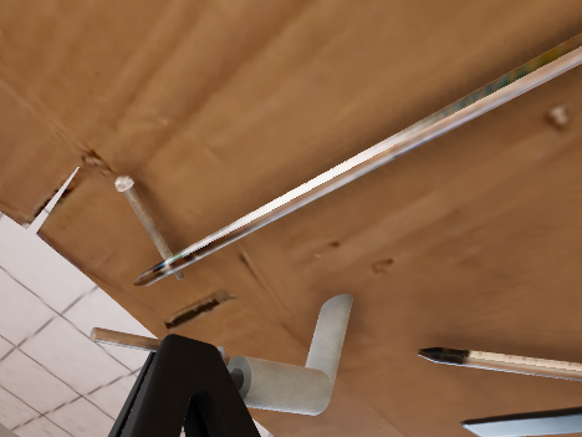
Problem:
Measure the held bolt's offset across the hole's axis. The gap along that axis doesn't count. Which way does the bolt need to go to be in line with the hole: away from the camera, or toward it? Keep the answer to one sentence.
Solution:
It needs to go toward the camera.
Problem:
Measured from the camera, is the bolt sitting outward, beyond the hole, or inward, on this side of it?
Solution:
Outward
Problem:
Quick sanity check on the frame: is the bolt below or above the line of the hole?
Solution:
Above
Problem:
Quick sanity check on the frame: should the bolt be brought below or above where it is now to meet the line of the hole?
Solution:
Below
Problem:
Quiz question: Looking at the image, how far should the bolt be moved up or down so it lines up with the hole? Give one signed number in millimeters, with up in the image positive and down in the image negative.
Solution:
-5.0 mm
